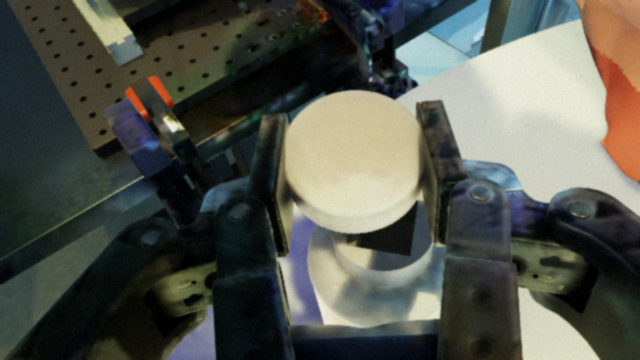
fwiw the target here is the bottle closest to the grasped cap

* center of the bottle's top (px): [382, 222]
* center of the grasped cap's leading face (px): [354, 169]
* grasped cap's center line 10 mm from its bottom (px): [353, 152]
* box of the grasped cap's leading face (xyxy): [286, 112, 424, 233]
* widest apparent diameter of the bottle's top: 105 px
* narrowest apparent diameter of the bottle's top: 91 px
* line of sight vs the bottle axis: 29°
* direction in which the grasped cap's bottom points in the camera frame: [0.09, 0.45, 0.89]
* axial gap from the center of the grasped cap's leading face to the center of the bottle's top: 27.5 mm
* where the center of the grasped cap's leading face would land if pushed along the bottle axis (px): [357, 215]
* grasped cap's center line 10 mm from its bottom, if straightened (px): [353, 148]
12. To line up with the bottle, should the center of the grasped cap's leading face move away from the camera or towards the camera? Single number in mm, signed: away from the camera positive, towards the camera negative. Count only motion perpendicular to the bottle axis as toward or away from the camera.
-2.6
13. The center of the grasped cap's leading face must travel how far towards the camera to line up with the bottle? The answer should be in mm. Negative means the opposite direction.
2.6
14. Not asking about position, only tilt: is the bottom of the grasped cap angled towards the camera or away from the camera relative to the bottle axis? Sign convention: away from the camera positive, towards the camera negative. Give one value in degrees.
7
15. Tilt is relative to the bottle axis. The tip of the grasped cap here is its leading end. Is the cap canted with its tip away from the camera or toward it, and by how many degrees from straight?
Tip away from the camera, 7°
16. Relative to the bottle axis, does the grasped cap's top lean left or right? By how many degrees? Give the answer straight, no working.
0°
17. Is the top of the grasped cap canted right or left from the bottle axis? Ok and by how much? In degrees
0°
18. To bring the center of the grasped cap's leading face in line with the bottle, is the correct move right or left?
right
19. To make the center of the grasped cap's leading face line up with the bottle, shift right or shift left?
right
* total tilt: 7°
